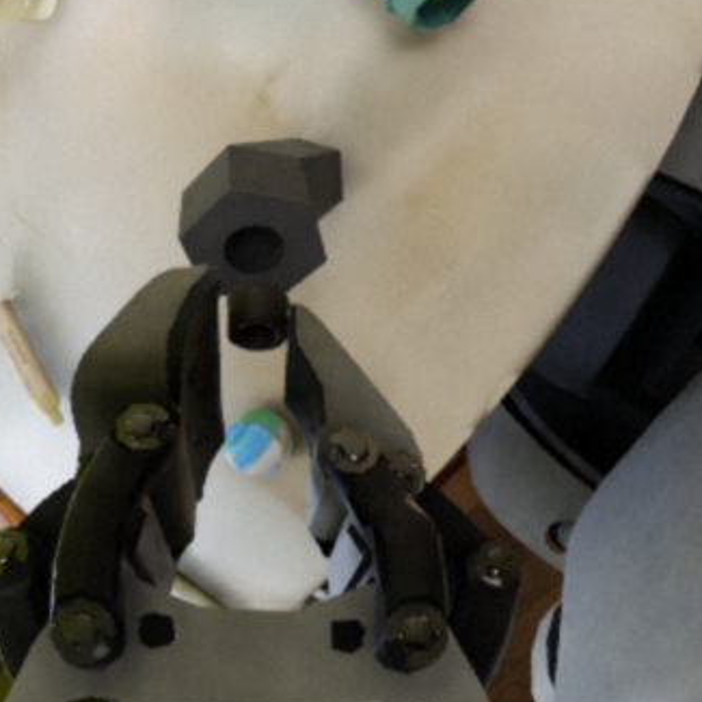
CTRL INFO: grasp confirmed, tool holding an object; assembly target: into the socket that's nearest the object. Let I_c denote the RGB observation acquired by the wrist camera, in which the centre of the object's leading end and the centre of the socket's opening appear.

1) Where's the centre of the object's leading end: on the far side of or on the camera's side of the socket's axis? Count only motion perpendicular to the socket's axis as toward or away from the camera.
Far side
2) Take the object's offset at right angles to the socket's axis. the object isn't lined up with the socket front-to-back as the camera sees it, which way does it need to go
forward, toward the camera
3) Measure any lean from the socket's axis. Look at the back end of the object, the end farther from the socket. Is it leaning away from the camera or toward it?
Away
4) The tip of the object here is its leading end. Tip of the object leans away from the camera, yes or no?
No
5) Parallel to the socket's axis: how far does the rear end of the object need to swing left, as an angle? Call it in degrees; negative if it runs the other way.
-5
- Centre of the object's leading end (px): (257, 301)
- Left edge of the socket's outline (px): (223, 253)
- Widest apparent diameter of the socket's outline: 62 px
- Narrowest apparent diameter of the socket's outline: 48 px
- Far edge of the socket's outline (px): (256, 274)
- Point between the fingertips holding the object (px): (257, 307)
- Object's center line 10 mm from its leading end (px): (256, 332)
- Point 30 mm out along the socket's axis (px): (262, 331)
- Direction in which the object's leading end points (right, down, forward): [0.05, -0.80, 0.60]
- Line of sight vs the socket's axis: 38°
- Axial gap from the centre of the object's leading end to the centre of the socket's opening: 14.8 mm
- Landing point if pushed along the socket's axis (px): (254, 264)
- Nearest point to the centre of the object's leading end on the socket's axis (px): (258, 286)
